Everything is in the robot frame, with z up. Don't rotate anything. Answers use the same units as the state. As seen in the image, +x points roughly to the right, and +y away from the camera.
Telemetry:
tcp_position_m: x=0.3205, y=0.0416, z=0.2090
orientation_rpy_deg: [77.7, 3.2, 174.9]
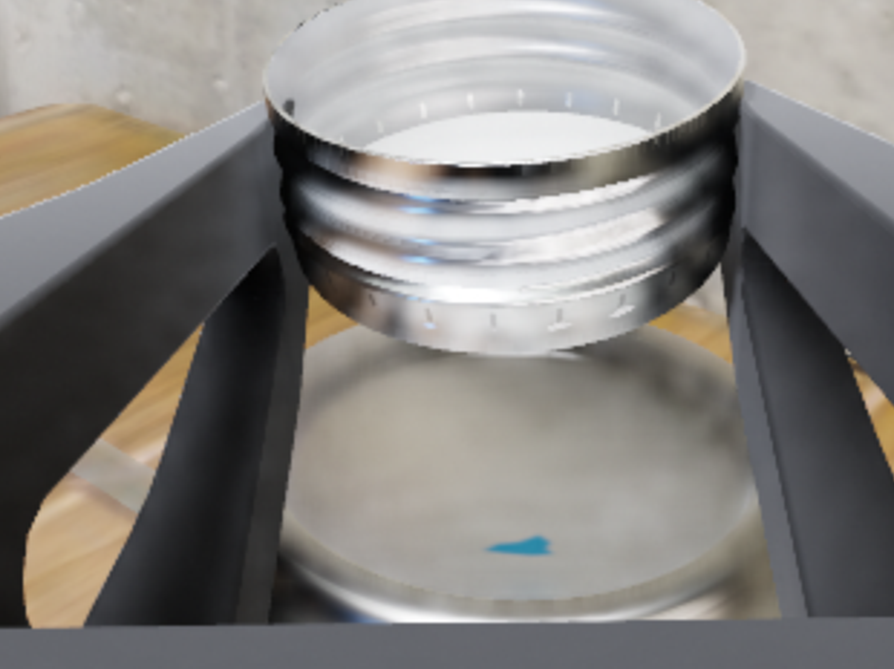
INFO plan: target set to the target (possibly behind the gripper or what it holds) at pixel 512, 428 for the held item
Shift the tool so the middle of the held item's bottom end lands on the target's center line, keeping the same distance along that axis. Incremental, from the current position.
x=0.0003, y=-0.0004, z=0.0000
